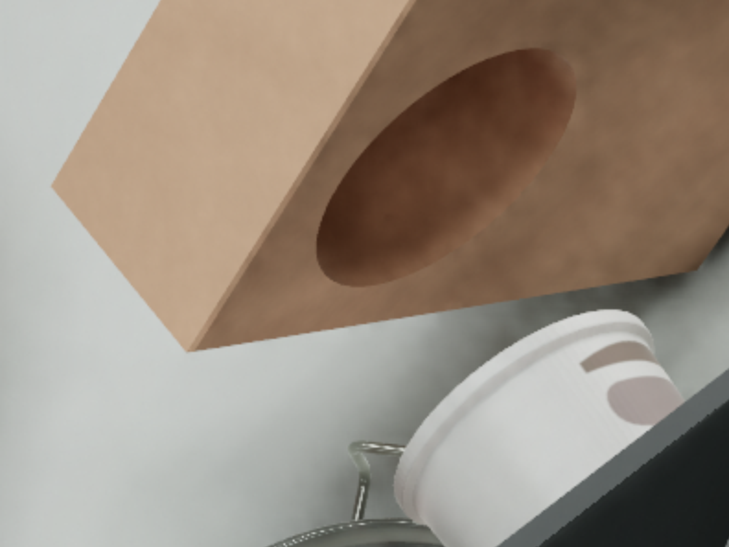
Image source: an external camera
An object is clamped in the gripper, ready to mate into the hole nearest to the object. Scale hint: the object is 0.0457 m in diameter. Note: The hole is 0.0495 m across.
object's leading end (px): (519, 412)
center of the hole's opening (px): (448, 169)
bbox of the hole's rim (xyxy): [316, 49, 575, 286]
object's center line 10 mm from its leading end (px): (556, 461)
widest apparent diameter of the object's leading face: 303 px
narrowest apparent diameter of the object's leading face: 118 px
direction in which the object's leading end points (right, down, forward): [-0.56, -0.72, 0.41]
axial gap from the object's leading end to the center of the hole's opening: 36 mm
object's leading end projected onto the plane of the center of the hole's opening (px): (379, 247)
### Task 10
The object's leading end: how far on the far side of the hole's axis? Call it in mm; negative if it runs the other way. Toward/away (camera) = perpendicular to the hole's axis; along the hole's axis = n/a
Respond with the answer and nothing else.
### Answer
5
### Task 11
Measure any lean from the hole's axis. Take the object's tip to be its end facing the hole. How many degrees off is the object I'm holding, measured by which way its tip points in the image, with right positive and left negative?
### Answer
3.4°
